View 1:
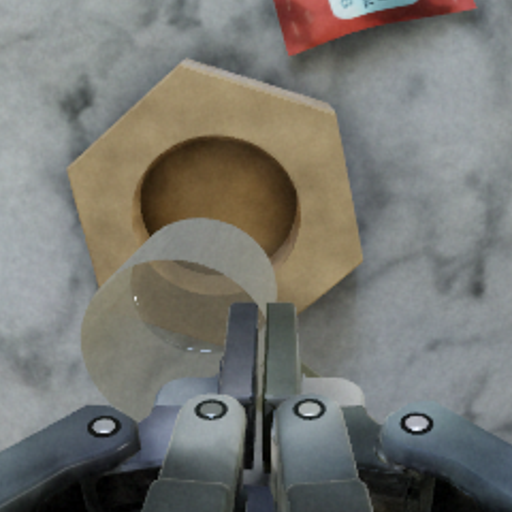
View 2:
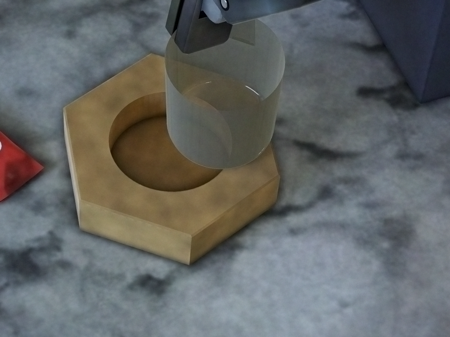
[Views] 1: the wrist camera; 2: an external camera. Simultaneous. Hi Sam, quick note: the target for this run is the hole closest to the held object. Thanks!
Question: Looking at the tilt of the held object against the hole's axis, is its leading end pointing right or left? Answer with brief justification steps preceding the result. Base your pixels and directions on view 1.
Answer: Leading end at [203, 286]
30 mm back along its center line: [186, 323]
If it were straight, that would be at [195, 331]
The difference has a component of 9.9 px left
At about 3.89 px/mm, that's 9.9 / 3.89 = 2.5 mm
Its rear end leans asin(2.5 / 30) = 5° that way, so its leading end points right
Answer: Right
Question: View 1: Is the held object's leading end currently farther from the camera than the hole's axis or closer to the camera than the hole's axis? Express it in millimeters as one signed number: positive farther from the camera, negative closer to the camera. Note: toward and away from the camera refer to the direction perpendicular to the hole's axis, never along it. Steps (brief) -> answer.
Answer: View 1: leading end at [203, 286], hole at [215, 218]
View 2: leading end at [220, 124], hole at [170, 140]
Let g be the gap along the axis, d the offset away from view 1's camera, and s the offset to the right in view 1
s ≈ -0.1 mm
In view 1 it looks 21.0 mm out along the axis: 0.3 g + 0.95 d = 21.0
In view 2 it looks 7.6 mm out along the axis: 0.59 g + 0.29 d + 0.75 s = 7.6
Solving: g = 2.5 mm, d = 21.3 mm
Answer: 21.3
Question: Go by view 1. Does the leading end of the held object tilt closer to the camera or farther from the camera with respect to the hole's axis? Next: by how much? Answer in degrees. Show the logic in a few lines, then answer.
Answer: Leading end at [203, 286]
30 mm back along its center line: [186, 323]
If it were straight, that would be at [195, 331]
The difference has a component of 5.8 px closer to the camera
At about 3.38 px/mm, that's 5.8 / 3.38 = 1.7 mm
Its rear end leans asin(1.7 / 30) = 3° that way, so its leading end points farther from the camera
Answer: Farther, 3 degrees
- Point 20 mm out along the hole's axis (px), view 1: [211, 240]
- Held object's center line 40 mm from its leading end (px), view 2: [224, 70]
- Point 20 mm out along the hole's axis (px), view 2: [172, 110]
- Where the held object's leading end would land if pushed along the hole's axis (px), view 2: [220, 128]
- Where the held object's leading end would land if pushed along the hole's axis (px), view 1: [204, 282]
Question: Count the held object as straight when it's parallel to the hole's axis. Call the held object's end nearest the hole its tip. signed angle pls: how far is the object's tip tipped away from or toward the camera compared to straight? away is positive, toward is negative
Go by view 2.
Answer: +6°
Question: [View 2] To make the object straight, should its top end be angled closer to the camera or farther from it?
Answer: It should be angled farther from the camera.
